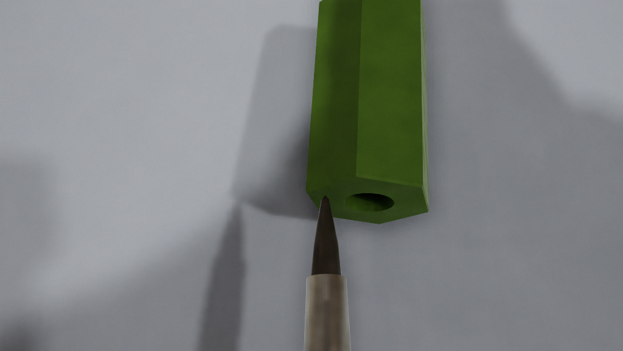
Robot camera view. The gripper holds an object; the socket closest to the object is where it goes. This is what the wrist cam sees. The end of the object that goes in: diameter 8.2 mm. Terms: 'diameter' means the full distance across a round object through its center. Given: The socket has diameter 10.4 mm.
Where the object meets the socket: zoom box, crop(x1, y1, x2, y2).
crop(240, 130, 450, 340)
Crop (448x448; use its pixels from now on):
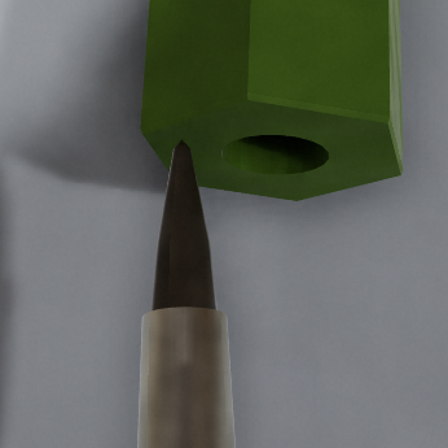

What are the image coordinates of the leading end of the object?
[181, 139]

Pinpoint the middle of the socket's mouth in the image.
[274, 155]

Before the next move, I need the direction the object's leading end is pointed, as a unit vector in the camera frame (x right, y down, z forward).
[0.00, -0.92, 0.39]

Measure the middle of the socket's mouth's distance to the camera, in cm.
12.3 cm

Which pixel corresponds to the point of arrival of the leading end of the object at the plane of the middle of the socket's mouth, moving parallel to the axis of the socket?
[182, 127]

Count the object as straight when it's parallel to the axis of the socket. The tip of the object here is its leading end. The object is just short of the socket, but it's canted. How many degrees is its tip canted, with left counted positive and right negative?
+4°

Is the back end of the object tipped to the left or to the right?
right

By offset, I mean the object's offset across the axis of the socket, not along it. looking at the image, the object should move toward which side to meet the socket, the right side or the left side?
the right side

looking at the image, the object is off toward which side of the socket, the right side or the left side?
the left side

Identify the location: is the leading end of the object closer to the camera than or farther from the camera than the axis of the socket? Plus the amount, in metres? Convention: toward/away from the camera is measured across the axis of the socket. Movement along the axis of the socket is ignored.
closer, 0.0061 m

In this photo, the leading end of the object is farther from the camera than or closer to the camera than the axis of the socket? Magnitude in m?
closer, 0.0061 m

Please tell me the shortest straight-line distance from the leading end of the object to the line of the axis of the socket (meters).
0.0108 m
